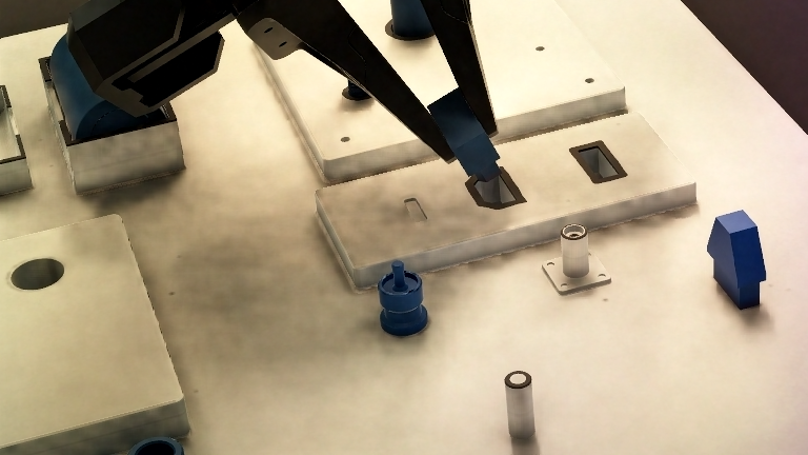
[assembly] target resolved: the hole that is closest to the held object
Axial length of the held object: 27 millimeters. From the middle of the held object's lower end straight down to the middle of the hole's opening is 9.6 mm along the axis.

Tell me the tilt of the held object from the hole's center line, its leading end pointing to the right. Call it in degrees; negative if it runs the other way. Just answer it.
+16
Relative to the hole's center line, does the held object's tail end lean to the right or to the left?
Left
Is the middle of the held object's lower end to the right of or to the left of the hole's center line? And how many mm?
3.0 mm left
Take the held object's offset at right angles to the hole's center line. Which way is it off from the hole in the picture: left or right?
Left
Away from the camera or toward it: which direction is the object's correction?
Toward the camera.
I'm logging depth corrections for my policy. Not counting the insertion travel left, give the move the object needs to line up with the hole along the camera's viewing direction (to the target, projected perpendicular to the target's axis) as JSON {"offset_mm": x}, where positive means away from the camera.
{"offset_mm": -2.2}
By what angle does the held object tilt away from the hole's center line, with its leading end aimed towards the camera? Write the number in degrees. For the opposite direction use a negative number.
-24
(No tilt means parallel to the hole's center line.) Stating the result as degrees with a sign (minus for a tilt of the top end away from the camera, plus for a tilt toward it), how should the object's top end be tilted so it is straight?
-24°
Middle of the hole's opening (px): (493, 189)
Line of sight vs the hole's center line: 57 degrees
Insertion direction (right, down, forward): [0.09, 0.82, 0.56]
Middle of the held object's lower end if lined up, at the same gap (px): (491, 164)
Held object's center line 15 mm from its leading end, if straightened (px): (478, 122)
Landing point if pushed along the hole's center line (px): (483, 186)
